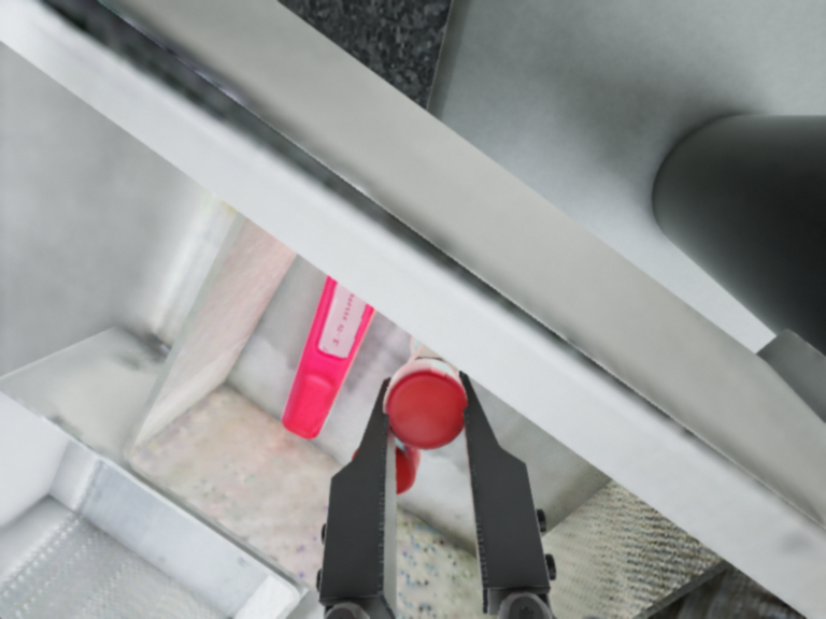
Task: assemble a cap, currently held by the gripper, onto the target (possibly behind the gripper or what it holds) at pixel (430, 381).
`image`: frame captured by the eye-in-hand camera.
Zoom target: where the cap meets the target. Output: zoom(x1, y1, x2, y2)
zoom(350, 320, 480, 450)
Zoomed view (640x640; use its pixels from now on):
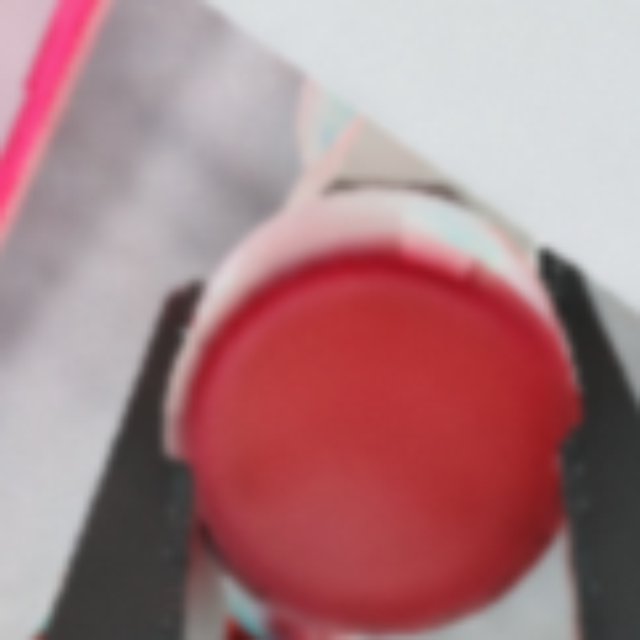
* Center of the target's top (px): [399, 302]
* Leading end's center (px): [379, 374]
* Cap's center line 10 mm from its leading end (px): [374, 427]
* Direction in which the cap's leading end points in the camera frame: [0.05, -0.12, 0.99]
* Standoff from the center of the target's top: 8.1 mm
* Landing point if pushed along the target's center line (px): [404, 306]
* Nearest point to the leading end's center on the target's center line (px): [374, 370]
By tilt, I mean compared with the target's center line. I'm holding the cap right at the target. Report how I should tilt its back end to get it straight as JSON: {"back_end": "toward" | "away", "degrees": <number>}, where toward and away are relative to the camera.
{"back_end": "away", "degrees": 17}
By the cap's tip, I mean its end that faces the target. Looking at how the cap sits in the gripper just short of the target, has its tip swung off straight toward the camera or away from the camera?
Its tip has swung 17° away from the camera.
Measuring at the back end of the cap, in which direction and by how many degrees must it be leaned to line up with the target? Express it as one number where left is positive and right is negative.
+4°
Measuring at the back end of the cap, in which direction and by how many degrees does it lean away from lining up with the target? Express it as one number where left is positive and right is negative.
-4°
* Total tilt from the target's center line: 18 degrees
